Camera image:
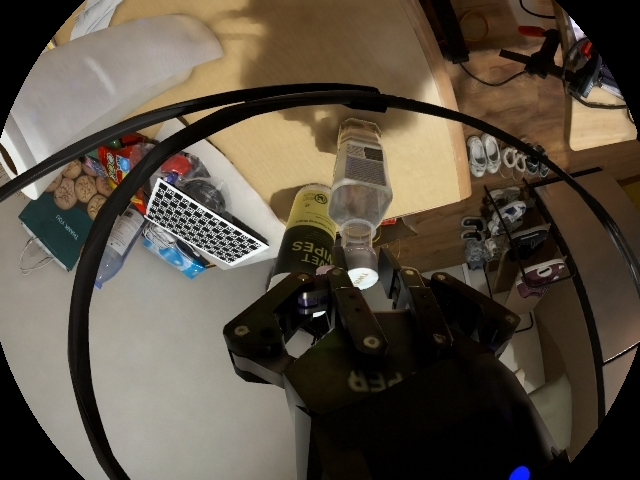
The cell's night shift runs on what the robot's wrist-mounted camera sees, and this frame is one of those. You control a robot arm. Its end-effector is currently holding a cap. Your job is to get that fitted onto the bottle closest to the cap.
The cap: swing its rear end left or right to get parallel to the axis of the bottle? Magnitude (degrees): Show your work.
Leading end at (356, 257)
20 mm back along its center line: (359, 278)
If it were straight, that would be at (355, 279)
The difference has a component of 4.0 px right
At about 1.33 px/mm, that's 4.0 / 1.33 = 3.0 mm
Its rear end leans asin(3.0 / 20) = 9° that way, so its leading end points left
Answer: 9° left

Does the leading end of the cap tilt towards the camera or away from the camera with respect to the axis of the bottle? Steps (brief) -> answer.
If it were straight, the cap would be seen about 55° from end-on
It's seen about 50° from end-on
Its rear end leans 55 - 50 = 5° towards the camera, so its leading end points away from the camera
Answer: away
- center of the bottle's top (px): (356, 250)
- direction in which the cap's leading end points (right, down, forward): [-0.01, -0.71, 0.70]
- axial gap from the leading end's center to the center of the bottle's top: 7.7 mm
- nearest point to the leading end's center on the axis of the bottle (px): (356, 258)
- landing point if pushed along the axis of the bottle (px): (356, 250)
